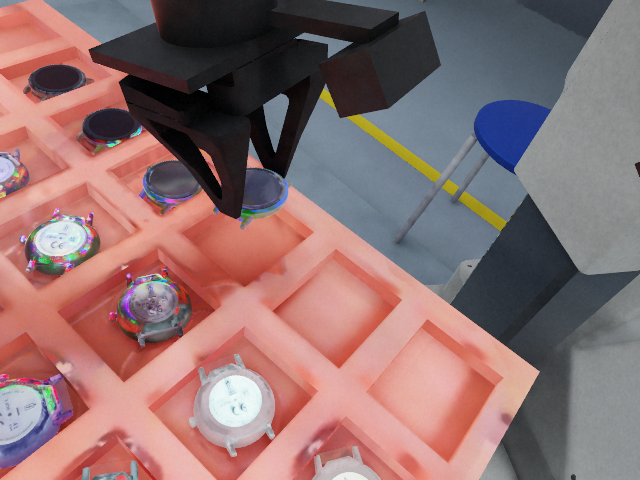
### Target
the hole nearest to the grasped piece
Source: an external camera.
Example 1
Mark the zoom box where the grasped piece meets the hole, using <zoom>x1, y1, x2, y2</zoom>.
<zoom>130, 130, 360, 360</zoom>
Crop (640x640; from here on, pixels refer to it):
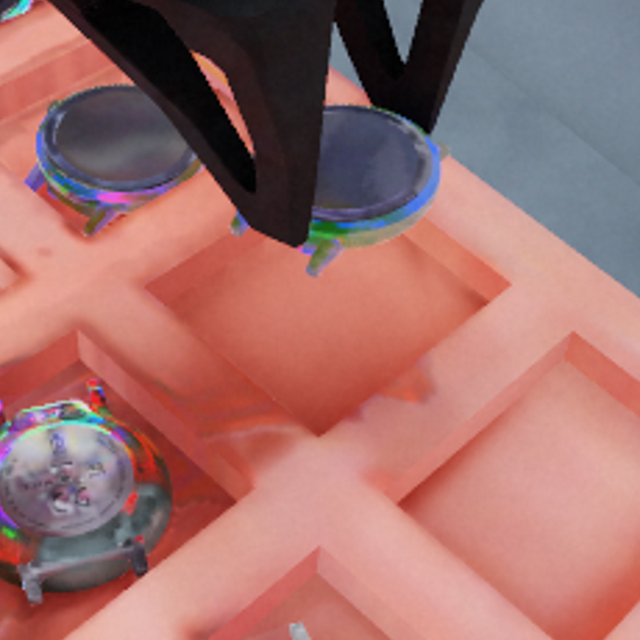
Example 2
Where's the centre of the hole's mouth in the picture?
(333, 285)
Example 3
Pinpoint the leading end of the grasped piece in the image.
(344, 197)
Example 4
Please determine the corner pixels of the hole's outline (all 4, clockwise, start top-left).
(141, 287), (347, 156), (514, 284), (318, 439)
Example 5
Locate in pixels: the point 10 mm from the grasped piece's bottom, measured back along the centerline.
(343, 162)
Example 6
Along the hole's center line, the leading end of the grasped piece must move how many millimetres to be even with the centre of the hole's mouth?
31.8 mm
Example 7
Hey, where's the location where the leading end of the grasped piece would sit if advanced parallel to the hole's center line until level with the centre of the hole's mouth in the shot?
(334, 288)
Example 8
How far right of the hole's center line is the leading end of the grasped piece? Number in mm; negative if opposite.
+0.3
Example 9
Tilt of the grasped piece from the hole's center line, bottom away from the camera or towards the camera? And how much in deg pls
3 degrees towards
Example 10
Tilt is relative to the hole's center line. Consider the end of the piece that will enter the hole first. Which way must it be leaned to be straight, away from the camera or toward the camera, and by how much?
Away from the camera, 3°
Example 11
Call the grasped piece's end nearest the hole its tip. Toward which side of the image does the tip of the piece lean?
Right
